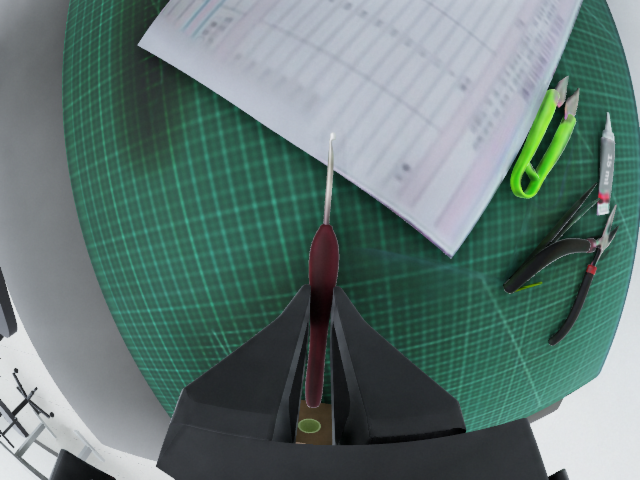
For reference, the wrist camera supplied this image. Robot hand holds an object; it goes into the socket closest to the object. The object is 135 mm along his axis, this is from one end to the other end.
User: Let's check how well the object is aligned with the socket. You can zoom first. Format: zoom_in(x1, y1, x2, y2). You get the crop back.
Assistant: zoom_in(250, 350, 350, 450)
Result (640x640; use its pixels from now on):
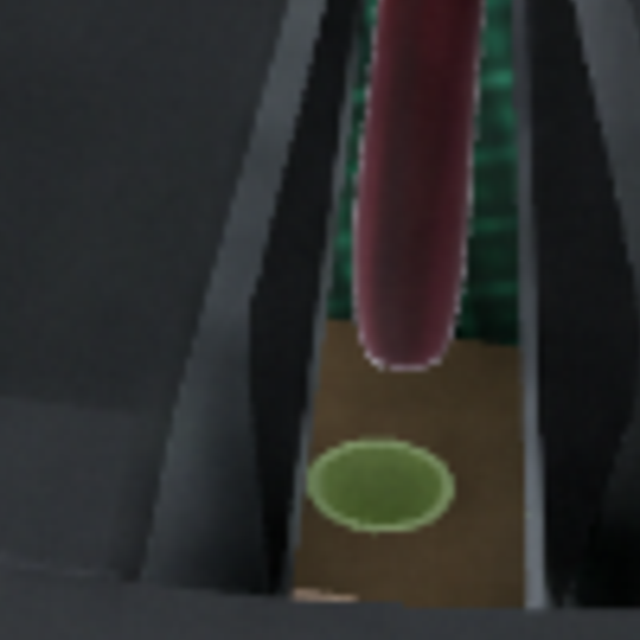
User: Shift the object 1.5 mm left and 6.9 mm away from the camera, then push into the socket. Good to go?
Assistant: Yes. It's already straight, so go ahead.
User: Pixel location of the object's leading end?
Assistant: [402, 357]
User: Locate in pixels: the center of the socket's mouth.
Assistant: [380, 484]
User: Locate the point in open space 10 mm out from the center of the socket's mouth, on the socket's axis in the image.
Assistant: [382, 426]
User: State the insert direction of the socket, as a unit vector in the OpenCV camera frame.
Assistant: [-0.05, 0.96, 0.27]
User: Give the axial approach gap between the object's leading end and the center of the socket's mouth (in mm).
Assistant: 29.3 mm
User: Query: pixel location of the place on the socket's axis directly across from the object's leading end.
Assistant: [388, 299]
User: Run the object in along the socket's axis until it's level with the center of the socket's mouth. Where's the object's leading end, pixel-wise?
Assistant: [393, 539]
